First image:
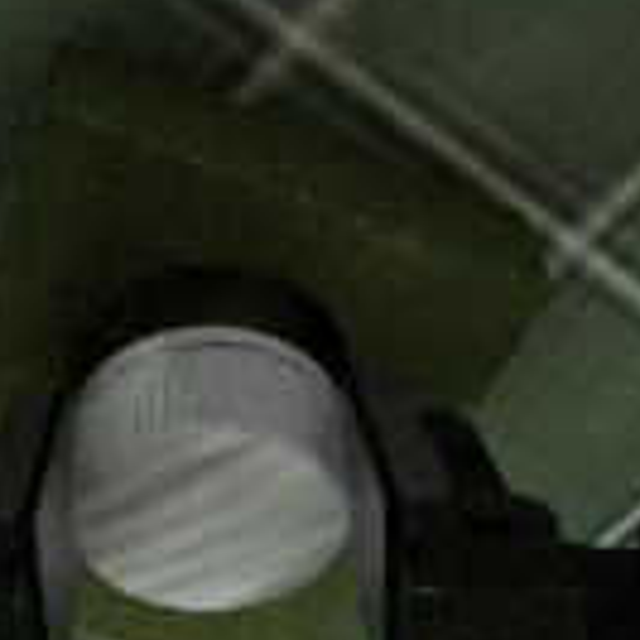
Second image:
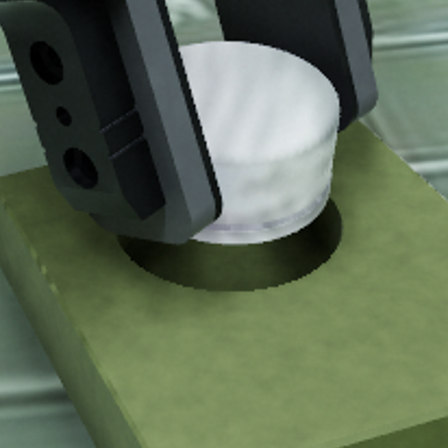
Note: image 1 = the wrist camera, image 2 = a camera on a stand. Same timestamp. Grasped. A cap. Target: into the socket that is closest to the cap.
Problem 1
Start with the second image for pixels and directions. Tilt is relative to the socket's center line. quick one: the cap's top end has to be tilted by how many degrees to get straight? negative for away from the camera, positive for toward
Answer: -4°
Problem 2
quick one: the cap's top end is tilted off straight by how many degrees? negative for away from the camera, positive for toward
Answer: +4°
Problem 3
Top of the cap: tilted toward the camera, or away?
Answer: Toward
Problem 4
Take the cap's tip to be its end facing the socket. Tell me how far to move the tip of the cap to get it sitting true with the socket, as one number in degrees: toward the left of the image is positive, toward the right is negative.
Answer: -4°
